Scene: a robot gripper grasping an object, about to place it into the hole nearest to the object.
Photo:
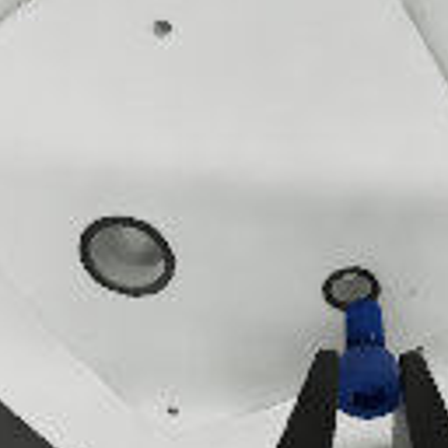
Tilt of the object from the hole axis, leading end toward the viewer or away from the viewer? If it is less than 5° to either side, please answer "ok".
away
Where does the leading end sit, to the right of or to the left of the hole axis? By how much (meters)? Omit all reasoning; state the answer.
0.0021 m right
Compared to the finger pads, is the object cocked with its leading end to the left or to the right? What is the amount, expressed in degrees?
0°
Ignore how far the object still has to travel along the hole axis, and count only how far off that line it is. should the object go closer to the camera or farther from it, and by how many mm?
closer to the camera, 6.0 mm
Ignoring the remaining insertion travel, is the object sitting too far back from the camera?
Yes.
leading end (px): (363, 312)
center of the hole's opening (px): (351, 290)
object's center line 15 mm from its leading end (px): (366, 352)
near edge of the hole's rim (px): (349, 274)
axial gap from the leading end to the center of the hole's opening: 0.0008 m
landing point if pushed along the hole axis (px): (362, 309)
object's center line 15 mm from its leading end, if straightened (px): (368, 359)
